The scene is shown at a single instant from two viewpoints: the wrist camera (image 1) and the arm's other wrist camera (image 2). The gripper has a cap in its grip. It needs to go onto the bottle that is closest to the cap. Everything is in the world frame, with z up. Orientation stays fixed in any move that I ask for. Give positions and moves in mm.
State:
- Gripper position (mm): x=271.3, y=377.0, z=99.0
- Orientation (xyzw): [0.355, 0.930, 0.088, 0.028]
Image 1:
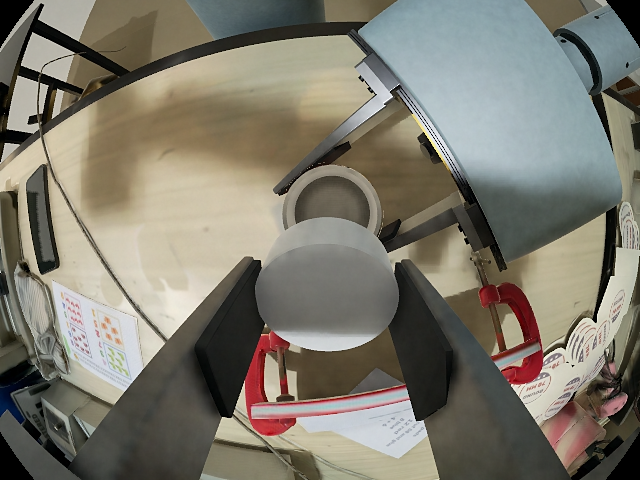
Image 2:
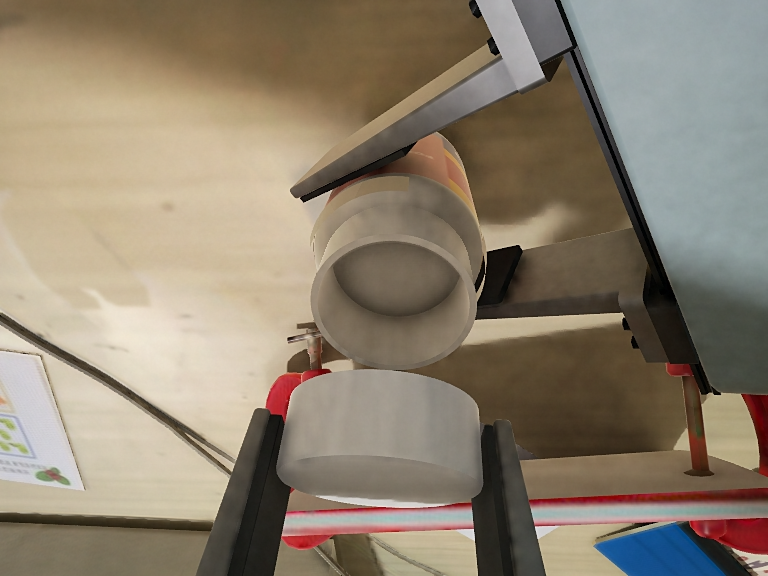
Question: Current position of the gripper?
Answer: x=271.3, y=377.0, z=99.0

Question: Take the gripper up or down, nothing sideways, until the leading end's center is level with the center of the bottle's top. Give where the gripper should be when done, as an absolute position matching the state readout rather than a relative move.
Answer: x=271.3, y=377.0, z=83.9

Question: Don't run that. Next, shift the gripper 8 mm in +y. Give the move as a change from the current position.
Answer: x=0.0, y=8.0, z=0.0
